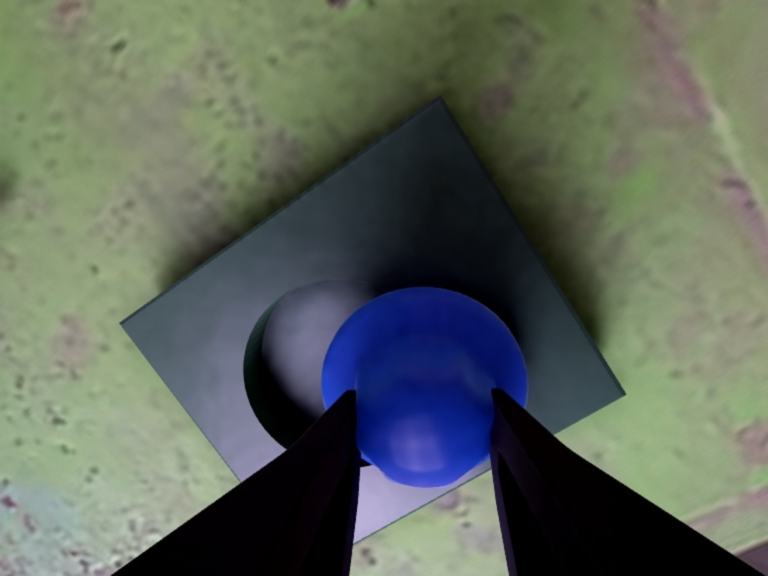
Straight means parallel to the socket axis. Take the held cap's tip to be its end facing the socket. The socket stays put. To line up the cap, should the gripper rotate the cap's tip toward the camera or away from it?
Rotate the tip 5° away from the camera.
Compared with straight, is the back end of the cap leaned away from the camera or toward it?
Away from the camera
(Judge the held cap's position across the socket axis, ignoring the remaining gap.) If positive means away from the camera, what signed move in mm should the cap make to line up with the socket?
+6.0 mm
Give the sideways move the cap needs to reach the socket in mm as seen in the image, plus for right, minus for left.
-23.5 mm
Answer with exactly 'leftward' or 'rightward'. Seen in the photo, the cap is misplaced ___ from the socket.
rightward
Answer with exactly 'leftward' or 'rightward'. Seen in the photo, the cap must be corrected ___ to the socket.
leftward
